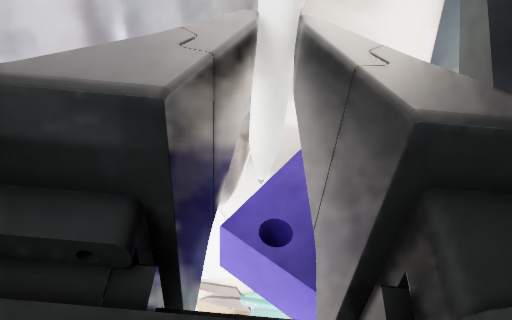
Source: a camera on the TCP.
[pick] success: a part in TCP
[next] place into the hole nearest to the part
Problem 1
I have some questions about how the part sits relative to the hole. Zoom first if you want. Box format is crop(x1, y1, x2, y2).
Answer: crop(180, 80, 390, 290)
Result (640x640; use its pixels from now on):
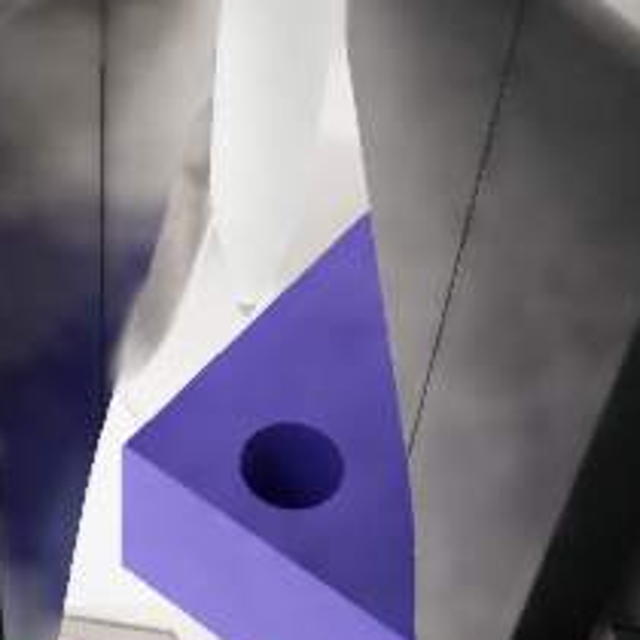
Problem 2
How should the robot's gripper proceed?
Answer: Move the part 7 mm right and 9 mm to the near side. Then guide it straight in.
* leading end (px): [245, 315]
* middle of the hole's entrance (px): [291, 465]
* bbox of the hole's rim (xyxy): [239, 422, 344, 509]
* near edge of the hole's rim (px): [287, 509]
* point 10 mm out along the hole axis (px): [300, 411]
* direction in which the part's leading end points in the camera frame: [-0.06, 0.69, 0.72]
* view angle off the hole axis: 35°
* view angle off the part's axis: 41°
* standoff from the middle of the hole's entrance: 14 mm
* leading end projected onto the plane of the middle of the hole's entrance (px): [237, 392]
